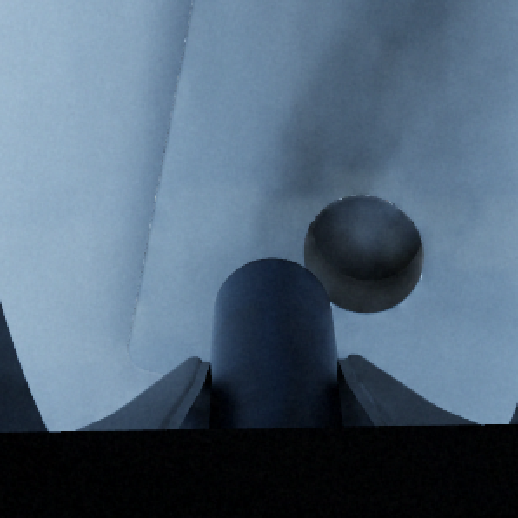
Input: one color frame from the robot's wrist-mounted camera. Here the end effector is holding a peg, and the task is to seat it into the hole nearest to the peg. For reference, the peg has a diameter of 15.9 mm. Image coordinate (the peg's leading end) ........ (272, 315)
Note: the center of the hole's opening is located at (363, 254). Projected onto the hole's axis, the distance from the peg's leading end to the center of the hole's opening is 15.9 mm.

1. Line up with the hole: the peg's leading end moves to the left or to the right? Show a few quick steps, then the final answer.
Leading end at (272, 315), hole at (363, 254)
Gap along the axis ≈ 15.9 mm
Pushed straight in, it lands at (284, 274)
Its miss has a component of 72.9 px to the left
Scale that way ≈ 6.97 px/mm
Offset = 72.9 / 6.97 = 10.5 mm
Final answer: Right
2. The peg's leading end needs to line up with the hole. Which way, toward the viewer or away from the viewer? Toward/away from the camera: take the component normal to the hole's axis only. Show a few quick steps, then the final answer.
Leading end at (272, 315), hole at (363, 254)
Gap along the axis ≈ 15.9 mm
Pushed straight in, it lands at (284, 274)
Its miss has a component of 38.8 px away from the viewer
Scale that way ≈ 6.75 px/mm
Offset = 38.8 / 6.75 = 5.7 mm
Final answer: Toward
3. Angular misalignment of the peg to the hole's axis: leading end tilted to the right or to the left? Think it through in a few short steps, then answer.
Leading end at (272, 315)
30 mm back along its center line: (275, 418)
If it were straight, that would be at (243, 414)
The difference has a component of 32.5 px to the right
At about 8.96 px/mm, that's 32.5 / 8.96 = 3.6 mm
Its back end leans asin(3.6 / 30) = 7° that way, so its leading end points to the left
Final answer: Left
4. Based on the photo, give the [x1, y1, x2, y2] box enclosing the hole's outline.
[304, 196, 421, 312]
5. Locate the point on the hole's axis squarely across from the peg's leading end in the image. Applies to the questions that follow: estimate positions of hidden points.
(358, 294)
